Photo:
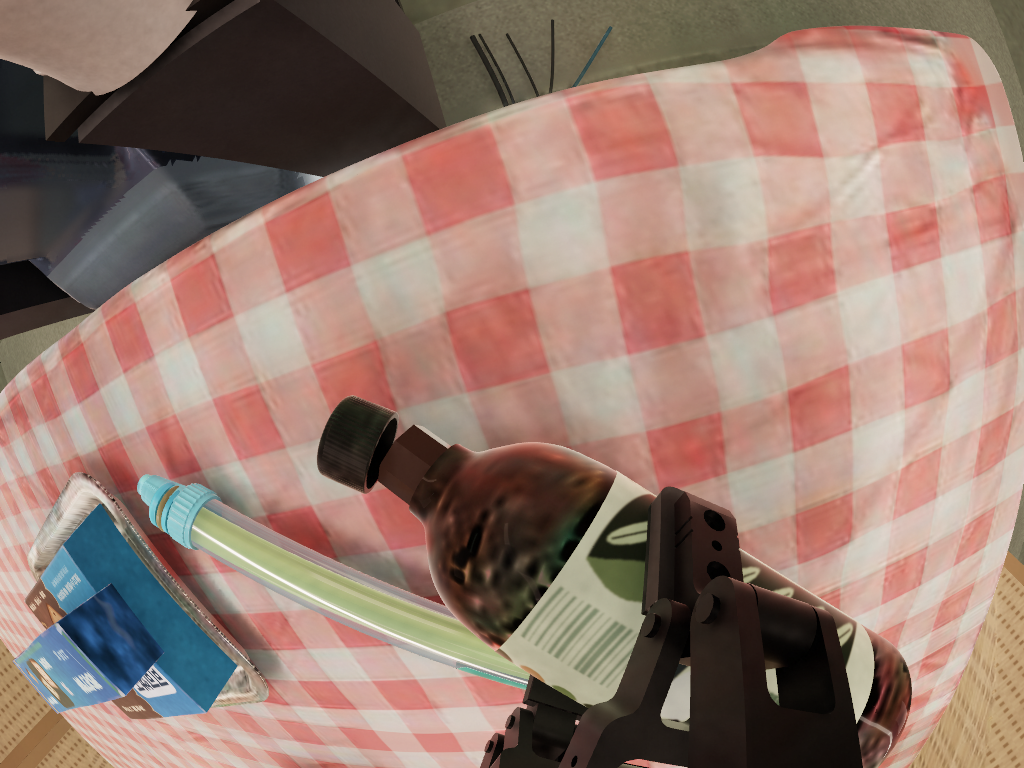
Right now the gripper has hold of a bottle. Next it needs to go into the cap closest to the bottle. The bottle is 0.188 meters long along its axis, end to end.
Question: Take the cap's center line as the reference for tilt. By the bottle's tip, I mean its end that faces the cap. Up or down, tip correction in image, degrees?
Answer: Down 14°

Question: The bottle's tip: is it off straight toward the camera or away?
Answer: Away, by 10°.

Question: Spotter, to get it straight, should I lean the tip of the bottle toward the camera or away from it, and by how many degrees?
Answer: Toward the camera, 10°

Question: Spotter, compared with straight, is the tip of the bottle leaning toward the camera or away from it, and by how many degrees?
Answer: Away from the camera, 10°

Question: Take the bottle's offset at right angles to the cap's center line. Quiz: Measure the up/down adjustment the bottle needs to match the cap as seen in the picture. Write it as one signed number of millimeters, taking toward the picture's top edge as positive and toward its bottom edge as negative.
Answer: -2.4 mm

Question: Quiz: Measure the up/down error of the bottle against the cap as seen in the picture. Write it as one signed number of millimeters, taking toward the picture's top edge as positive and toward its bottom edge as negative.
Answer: +2.4 mm
